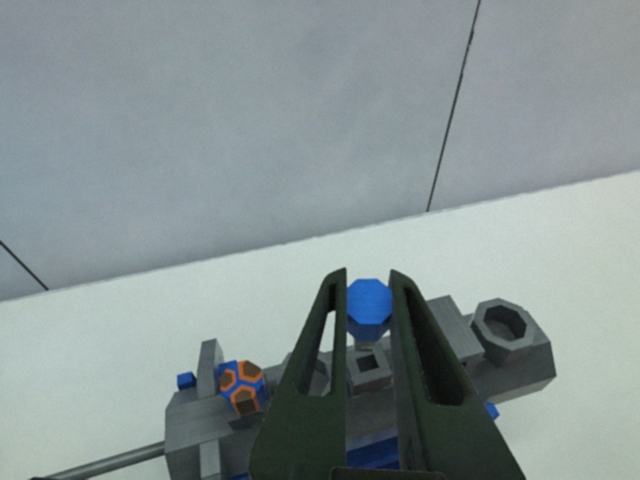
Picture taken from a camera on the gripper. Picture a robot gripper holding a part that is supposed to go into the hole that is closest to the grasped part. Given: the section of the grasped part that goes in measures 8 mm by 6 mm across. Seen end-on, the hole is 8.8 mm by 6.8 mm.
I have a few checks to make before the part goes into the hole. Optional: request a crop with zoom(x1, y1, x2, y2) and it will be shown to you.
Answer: zoom(300, 290, 420, 410)
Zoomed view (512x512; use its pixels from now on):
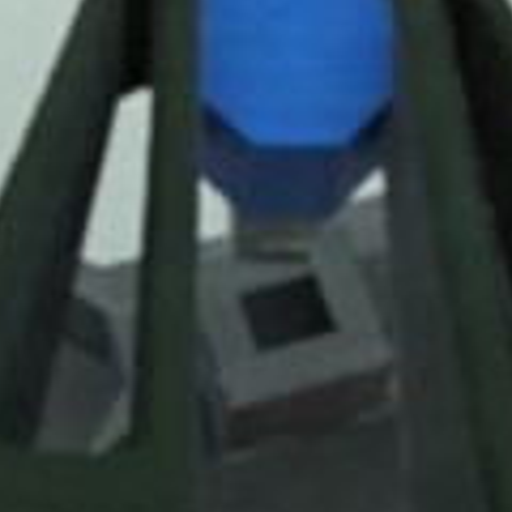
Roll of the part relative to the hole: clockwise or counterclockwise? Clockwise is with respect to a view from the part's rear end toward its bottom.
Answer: clockwise
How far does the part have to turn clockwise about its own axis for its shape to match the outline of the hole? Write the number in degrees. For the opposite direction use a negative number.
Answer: -17
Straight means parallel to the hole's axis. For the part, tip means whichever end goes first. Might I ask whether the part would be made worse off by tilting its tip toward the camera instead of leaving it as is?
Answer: No
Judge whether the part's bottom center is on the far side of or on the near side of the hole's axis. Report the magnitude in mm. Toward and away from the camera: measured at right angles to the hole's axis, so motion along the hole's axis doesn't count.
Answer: far side, 0.5 mm
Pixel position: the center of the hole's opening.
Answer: (286, 312)
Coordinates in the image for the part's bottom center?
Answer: (269, 232)
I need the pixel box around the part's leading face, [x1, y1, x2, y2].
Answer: [226, 201, 313, 263]
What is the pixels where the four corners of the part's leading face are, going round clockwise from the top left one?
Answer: (226, 202), (309, 201), (313, 263), (229, 263)
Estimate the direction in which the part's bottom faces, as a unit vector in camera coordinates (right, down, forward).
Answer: [0.06, 0.56, 0.82]
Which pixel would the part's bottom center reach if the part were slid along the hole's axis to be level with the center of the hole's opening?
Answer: (260, 302)
